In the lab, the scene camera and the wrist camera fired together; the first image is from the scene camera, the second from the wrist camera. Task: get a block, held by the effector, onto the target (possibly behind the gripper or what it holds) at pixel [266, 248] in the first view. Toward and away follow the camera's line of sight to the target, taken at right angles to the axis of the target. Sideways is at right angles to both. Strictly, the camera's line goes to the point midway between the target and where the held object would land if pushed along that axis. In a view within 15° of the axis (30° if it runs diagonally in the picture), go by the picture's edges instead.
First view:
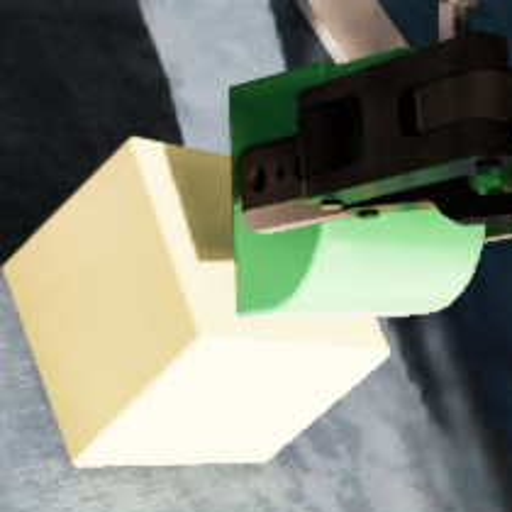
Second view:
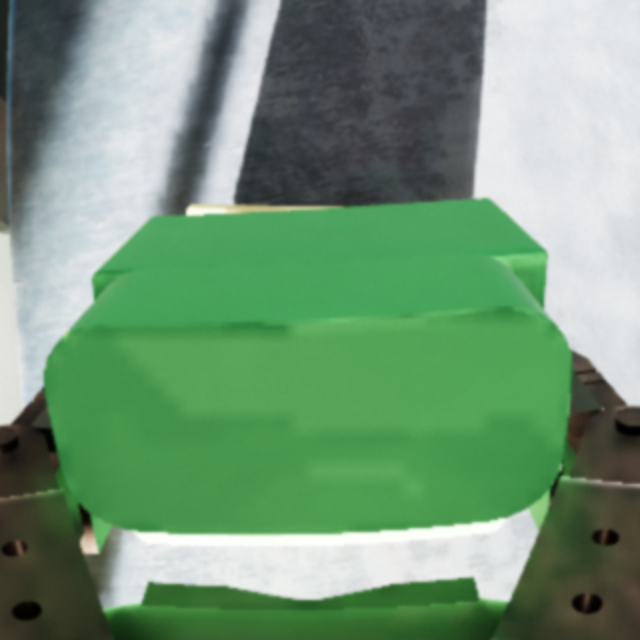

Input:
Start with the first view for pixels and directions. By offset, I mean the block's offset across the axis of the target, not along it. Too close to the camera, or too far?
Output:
Too close.

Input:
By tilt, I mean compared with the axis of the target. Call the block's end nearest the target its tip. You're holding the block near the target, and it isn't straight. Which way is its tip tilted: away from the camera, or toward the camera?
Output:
away

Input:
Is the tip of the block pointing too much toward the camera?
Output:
No

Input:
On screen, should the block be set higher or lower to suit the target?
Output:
higher

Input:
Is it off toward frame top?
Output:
No

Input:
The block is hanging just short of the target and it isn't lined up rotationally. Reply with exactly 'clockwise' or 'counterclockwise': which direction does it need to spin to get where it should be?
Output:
clockwise

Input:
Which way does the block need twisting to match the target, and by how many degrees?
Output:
Clockwise, 4°

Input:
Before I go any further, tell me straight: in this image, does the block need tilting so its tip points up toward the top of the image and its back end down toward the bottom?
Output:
No

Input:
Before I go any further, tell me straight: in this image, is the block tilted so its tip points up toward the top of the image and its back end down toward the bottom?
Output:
Yes
